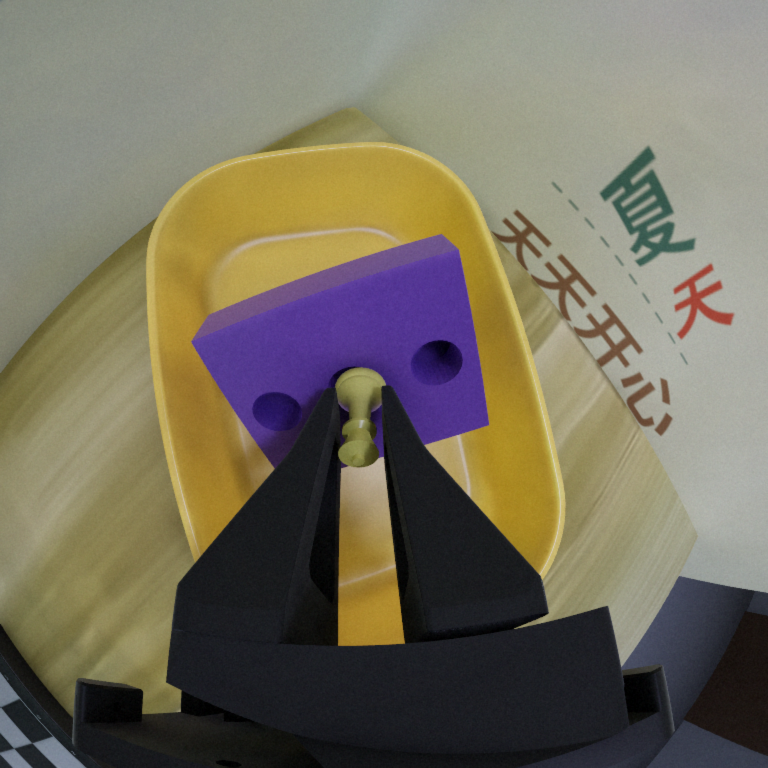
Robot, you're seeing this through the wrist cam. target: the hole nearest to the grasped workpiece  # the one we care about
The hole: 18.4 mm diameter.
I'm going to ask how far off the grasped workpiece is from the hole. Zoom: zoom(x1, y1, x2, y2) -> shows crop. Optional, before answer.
zoom(290, 310, 480, 500)
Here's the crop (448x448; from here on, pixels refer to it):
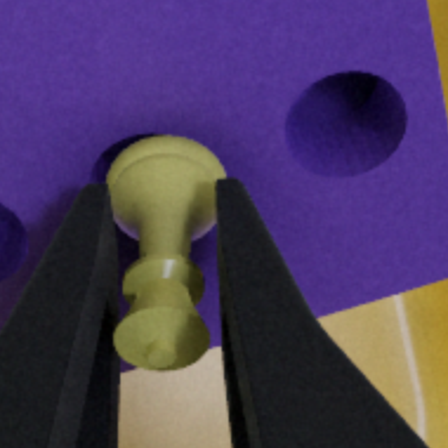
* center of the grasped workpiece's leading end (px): (166, 183)
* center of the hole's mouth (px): (151, 185)
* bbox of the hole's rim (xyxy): [88, 133, 213, 234]
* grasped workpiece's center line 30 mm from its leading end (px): (167, 334)
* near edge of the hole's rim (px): (146, 133)
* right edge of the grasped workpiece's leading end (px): (227, 180)
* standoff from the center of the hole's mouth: 2 mm
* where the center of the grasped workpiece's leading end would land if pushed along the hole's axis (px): (165, 175)

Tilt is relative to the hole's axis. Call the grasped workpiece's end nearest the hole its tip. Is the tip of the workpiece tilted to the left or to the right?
The tip is tilted to the right.

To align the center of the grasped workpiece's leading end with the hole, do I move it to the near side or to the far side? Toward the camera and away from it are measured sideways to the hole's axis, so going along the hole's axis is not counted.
far side

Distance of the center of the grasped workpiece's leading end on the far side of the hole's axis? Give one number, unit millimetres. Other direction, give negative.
-2

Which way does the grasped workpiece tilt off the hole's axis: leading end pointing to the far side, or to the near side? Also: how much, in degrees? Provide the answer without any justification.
0 degrees
